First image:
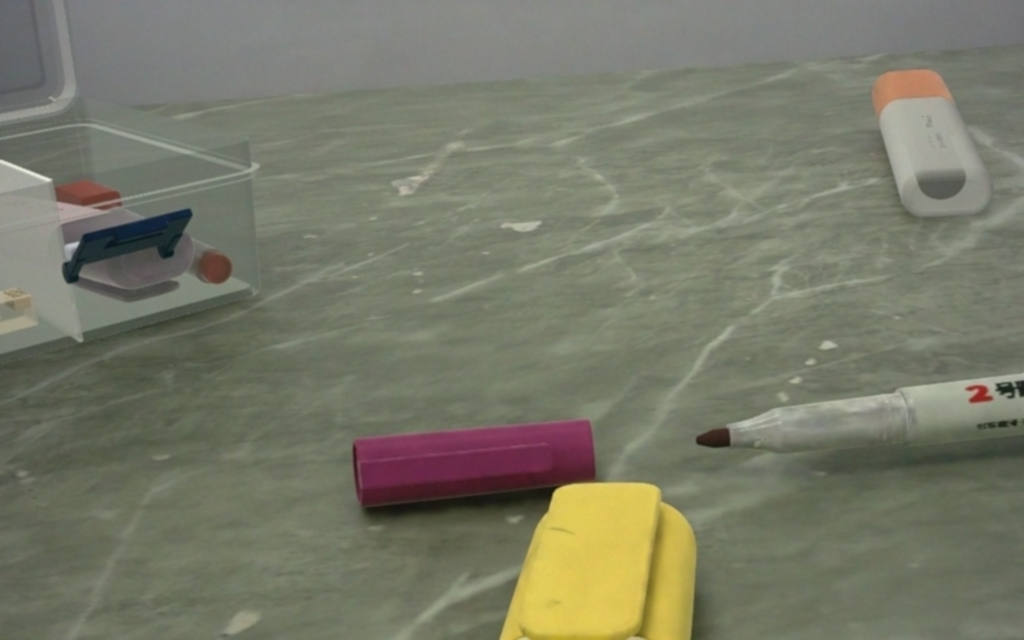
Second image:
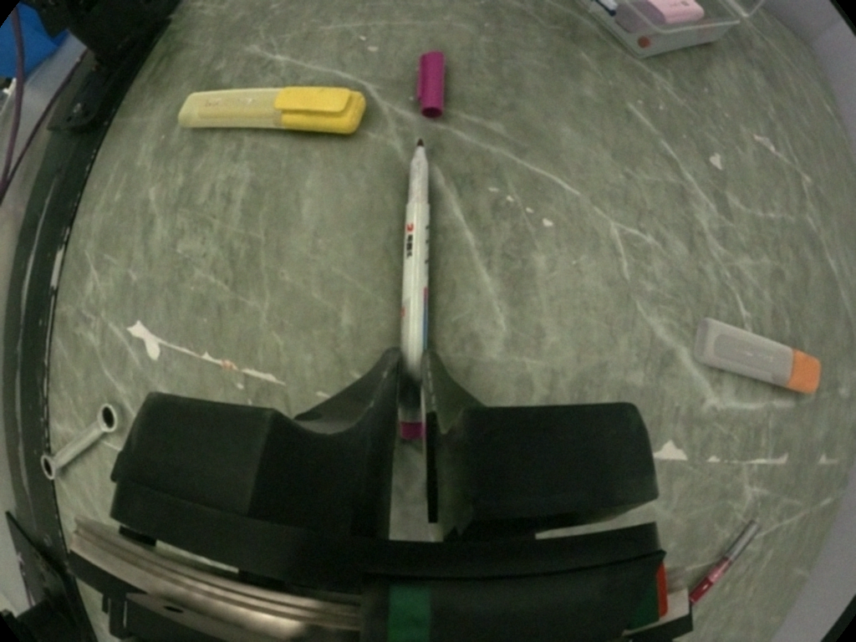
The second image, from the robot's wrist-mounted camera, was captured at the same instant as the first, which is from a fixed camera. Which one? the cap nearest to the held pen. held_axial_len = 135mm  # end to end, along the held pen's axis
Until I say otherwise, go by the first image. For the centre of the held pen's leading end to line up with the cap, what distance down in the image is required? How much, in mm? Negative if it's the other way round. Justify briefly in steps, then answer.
Leading end at (695, 440), cap at (592, 449)
Gap along the axis ≈ 17.2 mm
Pushed straight in, it lands at (594, 451)
Its miss has a component of 1.2 px down in the image
Scale that way ≈ 5.9 px/mm
Offset = 1.2 / 5.9 = 0.2 mm
Answer: -0.2
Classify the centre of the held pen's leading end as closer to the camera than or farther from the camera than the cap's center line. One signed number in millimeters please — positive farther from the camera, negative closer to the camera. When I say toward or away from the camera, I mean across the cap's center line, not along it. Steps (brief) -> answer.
The first image: leading end at (695, 440), cap at (592, 449)
The second image: leading end at (420, 138), cap at (431, 112)
Let g be the gap along the axis, d the offset away from the first image's camera, and s the offset downward in the first image
s ≈ 0.2 mm
In the first image it looks 17.5 mm out along the axis: 1.0 g - 0.06 d = 17.5
In the second image it looks -4.9 mm across the axis (right is positive): 0.93 d - 0.37 s = -4.9
Solving: g = 17.2 mm, d = -5.2 mm
Answer: -5.2
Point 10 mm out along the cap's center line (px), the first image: (649, 444)
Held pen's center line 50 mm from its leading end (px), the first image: (989, 407)
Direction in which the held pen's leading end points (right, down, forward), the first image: [-0.99, 0.11, -0.01]
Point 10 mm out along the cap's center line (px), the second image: (431, 128)
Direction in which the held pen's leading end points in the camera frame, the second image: [0.03, -1.00, 0.06]
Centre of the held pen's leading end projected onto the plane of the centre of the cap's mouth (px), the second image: (421, 110)
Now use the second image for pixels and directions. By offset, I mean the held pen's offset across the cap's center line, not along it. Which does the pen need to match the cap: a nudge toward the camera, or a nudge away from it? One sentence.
It needs a nudge away from the camera.
